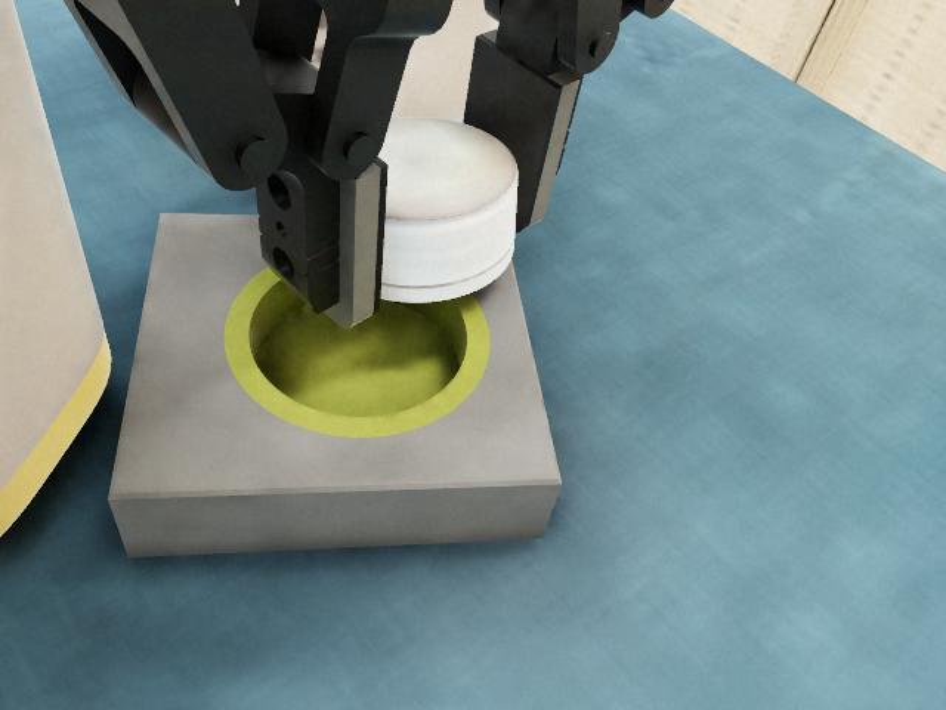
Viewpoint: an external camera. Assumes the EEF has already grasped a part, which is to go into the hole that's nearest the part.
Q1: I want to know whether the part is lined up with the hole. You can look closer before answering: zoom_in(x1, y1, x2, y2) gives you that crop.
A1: zoom_in(160, 160, 610, 610)
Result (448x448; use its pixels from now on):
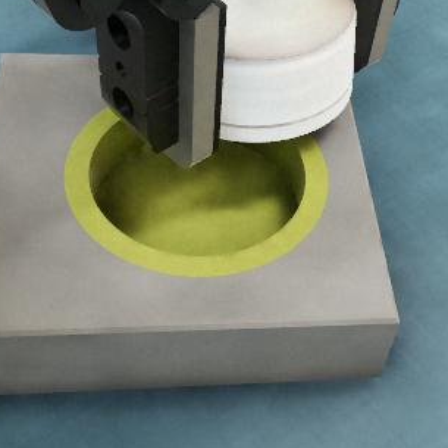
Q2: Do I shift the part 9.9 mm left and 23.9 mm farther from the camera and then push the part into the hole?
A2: Not yet. That move goes the wrong way. Swing the part's tail end 5 degrees right and 6 degrees closer to the camera, pivoting on its leading end. Move the part 9.9 mm left and 23.9 mm closer to the camera. Then slide it straight in.
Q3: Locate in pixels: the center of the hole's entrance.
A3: (199, 170)
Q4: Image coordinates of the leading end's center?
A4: (255, 81)
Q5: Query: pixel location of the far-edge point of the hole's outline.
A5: (206, 98)
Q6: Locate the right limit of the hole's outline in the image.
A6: (305, 179)
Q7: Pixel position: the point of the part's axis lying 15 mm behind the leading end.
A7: (254, 19)
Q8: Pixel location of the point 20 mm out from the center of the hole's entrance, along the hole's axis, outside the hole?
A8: (202, 92)
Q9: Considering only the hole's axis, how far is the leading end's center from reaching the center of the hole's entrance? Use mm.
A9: 3.0 mm
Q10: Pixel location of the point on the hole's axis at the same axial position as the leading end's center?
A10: (199, 159)
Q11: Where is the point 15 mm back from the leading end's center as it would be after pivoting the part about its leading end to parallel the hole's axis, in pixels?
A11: (261, 24)
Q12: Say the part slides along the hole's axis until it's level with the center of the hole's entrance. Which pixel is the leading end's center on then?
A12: (254, 92)
